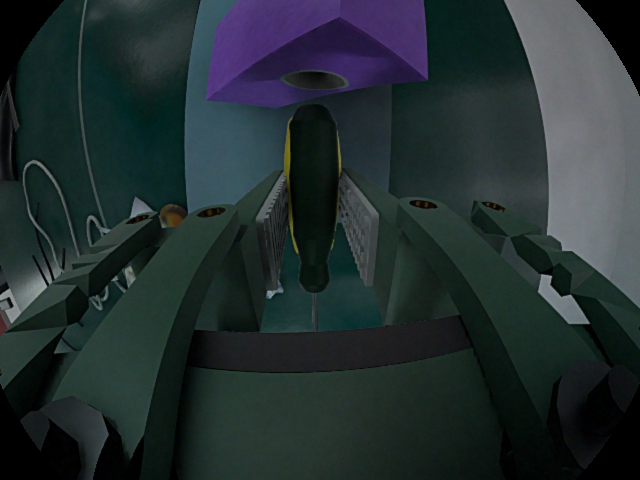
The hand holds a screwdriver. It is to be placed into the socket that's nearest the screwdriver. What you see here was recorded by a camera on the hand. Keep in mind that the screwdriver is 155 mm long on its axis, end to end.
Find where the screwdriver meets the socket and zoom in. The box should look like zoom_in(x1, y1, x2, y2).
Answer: zoom_in(120, 50, 380, 310)
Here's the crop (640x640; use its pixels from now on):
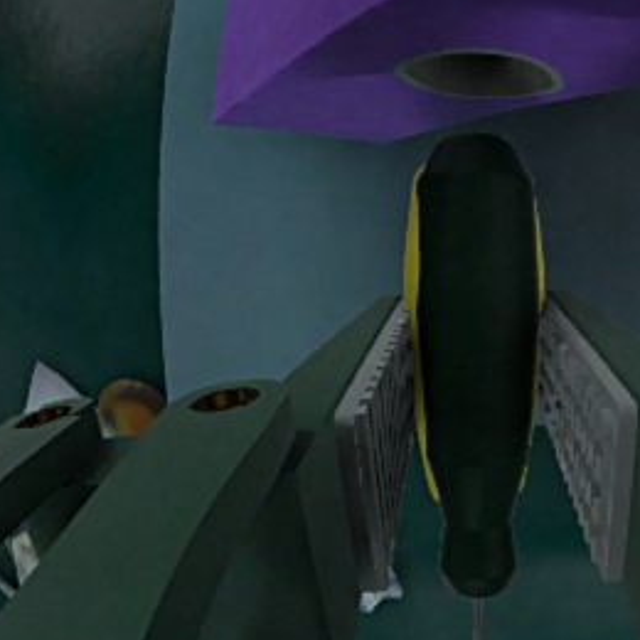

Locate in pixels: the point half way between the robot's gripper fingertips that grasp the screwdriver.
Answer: [475, 351]

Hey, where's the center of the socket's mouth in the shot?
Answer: [480, 76]

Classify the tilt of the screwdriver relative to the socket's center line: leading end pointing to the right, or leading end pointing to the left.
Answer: left

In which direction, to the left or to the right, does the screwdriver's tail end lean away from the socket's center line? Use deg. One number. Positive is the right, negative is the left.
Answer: 3.4

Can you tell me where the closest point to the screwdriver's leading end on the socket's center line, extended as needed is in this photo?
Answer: [476, 135]

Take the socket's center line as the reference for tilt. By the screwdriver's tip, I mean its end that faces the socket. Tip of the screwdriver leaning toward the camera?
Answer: No

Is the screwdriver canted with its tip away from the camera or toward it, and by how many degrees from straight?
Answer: Tip away from the camera, 3.5°

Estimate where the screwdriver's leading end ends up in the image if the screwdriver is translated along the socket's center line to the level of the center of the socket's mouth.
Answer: [477, 77]

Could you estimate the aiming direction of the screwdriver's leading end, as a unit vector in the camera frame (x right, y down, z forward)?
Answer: [0.00, -0.97, -0.26]

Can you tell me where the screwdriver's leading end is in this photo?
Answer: [473, 135]

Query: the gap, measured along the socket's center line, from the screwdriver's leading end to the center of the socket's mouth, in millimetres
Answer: 12 mm
